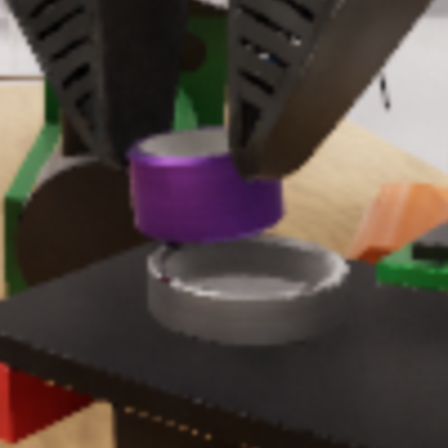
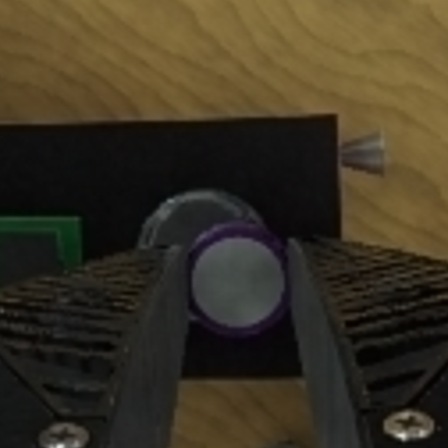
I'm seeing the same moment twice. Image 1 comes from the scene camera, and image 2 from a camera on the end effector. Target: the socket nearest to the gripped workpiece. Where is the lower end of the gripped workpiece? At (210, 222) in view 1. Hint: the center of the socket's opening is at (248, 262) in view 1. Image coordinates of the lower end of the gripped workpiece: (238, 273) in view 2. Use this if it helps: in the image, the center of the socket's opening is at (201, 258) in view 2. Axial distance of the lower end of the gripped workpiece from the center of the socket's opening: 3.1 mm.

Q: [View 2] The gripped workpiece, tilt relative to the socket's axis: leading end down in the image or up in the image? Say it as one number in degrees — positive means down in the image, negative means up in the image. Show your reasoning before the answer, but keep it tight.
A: Leading end at (238, 273)
10 mm back along its center line: (237, 282)
If it were straight, that would be at (230, 285)
The difference has a component of 2.9 px up in the image
At about 6.05 px/mm, that's 2.9 / 6.05 = 0.5 mm
Its tail end leans asin(0.5 / 10) = 3° that way, so its leading end points down in the image
=> 3
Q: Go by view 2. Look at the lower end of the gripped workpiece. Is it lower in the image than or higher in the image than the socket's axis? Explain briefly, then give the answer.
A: Leading end at (238, 273), socket at (201, 258)
Gap along the axis ≈ 3.1 mm
Pushed straight in, it lands at (240, 270)
Its miss has a component of 10.8 px down in the image
Scale that way ≈ 5.64 px/mm
Offset = 10.8 / 5.64 = 1.9 mm
=> lower
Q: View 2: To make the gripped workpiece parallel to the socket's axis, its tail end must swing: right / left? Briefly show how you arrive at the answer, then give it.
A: Leading end at (238, 273)
10 mm back along its center line: (237, 282)
If it were straight, that would be at (230, 285)
The difference has a component of 6.7 px right
At about 6.26 px/mm, that's 6.7 / 6.26 = 1.1 mm
Its tail end leans asin(1.1 / 10) = 6° that way, so its leading end points left
=> left
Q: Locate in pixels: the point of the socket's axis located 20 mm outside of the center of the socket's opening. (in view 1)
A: (250, 95)
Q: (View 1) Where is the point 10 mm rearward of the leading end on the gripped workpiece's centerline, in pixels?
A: (201, 141)
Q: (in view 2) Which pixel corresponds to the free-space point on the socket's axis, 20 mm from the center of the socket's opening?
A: (181, 280)
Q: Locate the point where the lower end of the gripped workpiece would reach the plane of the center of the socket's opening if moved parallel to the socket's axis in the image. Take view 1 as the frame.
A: (210, 247)
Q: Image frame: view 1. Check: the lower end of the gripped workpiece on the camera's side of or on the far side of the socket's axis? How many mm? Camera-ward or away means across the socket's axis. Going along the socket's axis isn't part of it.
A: far side, 5.4 mm
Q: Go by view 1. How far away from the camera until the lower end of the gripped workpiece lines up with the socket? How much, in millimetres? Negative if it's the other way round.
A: -5.4
